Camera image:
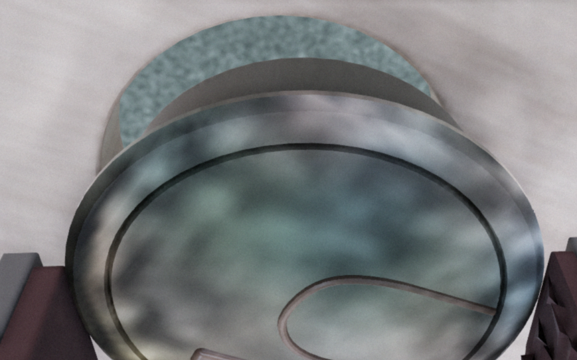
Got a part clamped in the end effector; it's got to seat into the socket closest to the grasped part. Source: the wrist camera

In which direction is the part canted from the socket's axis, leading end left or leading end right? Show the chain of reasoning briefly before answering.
Leading end at (306, 214)
10 mm back along its center line: (305, 274)
If it were straight, that would be at (311, 267)
The difference has a component of 6.0 px left
At about 9.19 px/mm, that's 6.0 / 9.19 = 0.7 mm
Its back end leans asin(0.7 / 10) = 4° that way, so its leading end points right
Answer: Right
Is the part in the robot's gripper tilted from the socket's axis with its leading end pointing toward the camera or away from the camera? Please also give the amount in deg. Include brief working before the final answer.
If it were straight, the part would be seen about 35° from end-on
It's seen about 41° from end-on
Its back end leans 41 - 35 = 6° away from the camera, so its leading end points toward the camera
Answer: 6 deg toward
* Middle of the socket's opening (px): (282, 189)
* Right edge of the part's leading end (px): (482, 208)
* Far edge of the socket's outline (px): (293, 319)
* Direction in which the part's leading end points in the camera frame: [-0.03, -0.66, 0.75]
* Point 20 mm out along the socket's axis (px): (288, 295)
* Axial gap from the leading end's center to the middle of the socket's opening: 5.8 mm
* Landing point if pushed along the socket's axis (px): (303, 188)
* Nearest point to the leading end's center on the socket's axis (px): (283, 215)
